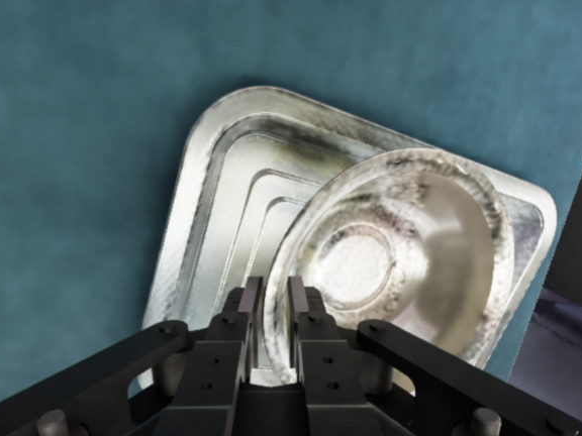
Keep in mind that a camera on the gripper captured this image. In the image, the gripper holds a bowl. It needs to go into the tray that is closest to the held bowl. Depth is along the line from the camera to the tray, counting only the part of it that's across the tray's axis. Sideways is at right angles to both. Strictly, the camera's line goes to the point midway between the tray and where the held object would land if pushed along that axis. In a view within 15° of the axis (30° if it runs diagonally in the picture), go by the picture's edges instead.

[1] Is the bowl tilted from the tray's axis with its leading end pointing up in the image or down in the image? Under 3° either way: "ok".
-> down

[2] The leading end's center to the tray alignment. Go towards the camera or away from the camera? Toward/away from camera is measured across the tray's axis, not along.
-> away

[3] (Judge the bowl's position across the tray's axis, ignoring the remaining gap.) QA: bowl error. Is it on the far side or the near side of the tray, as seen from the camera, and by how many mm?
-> Near side, 28.4 mm
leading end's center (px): (354, 268)
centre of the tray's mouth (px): (372, 296)
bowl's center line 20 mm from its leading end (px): (374, 281)
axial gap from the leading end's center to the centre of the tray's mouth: 4.9 mm
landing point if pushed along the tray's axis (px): (349, 264)
